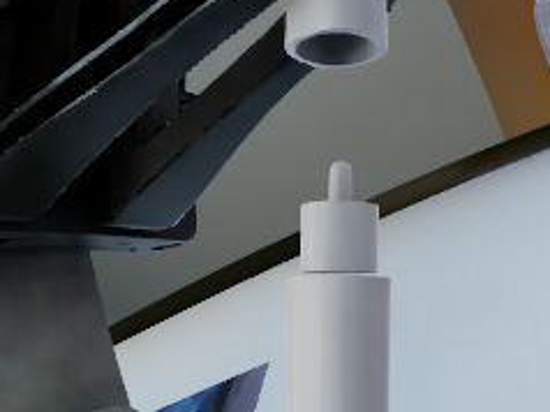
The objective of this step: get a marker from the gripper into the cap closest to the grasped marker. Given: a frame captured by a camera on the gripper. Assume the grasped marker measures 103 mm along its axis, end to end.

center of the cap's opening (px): [336, 49]
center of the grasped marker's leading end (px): [340, 161]
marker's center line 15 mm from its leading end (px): [339, 271]
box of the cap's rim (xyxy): [295, 32, 377, 65]
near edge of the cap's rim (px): [336, 32]
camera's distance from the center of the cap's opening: 8.2 cm
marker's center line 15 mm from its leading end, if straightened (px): [341, 271]
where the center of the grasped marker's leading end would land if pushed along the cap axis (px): [340, 56]

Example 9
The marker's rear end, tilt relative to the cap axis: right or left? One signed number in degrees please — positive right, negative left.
-1

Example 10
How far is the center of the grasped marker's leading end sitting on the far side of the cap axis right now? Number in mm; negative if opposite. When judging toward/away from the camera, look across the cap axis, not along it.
2.5

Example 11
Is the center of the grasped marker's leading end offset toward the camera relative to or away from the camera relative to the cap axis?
away
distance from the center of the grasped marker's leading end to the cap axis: 2.5 mm
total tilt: 1°
